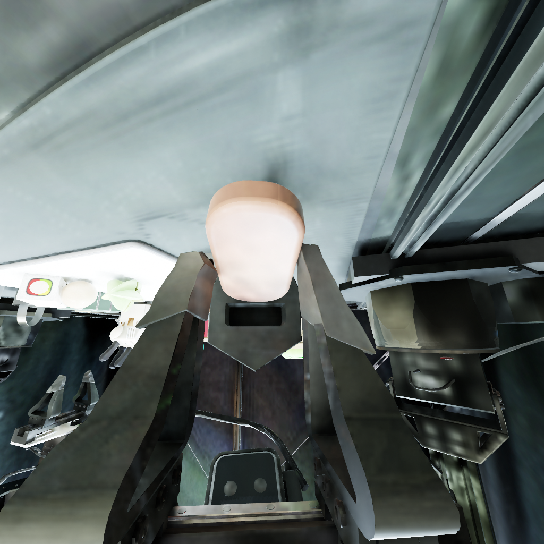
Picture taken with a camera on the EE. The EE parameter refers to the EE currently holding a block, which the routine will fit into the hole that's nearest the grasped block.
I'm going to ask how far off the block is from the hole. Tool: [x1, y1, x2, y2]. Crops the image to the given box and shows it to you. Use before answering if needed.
[120, 170, 350, 400]
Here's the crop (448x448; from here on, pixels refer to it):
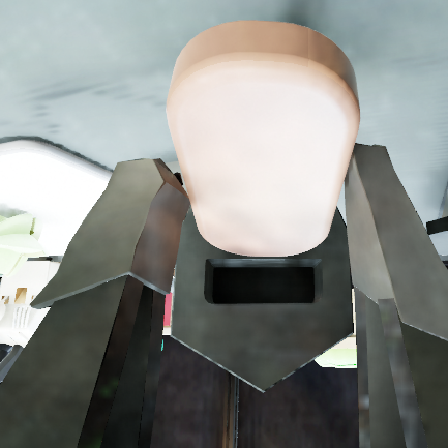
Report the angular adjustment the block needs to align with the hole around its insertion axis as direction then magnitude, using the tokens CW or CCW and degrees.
CCW 2
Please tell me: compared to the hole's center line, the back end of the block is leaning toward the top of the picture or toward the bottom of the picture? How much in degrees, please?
up, 16°
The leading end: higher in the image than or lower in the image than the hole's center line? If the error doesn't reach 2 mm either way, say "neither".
higher
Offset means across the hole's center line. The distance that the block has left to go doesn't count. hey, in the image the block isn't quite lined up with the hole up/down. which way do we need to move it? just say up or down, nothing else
down
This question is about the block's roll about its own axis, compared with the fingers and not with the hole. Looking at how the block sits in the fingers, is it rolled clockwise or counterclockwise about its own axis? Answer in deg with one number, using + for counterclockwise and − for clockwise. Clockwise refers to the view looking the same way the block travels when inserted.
-1
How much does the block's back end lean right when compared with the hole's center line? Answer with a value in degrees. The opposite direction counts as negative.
0
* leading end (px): [264, 241]
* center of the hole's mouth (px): [264, 280]
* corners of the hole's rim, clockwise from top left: [205, 258], [322, 258], [323, 302], [203, 304]
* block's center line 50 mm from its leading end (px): [264, 120]
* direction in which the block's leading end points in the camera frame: [-0.07, 0.54, 0.84]
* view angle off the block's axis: 26°
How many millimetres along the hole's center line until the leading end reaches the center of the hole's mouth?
Hard to tell when looking along the axis: probably 7 to 21 mm. A look from the side would settle it.
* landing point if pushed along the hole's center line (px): [264, 248]
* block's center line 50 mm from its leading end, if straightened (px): [265, 187]
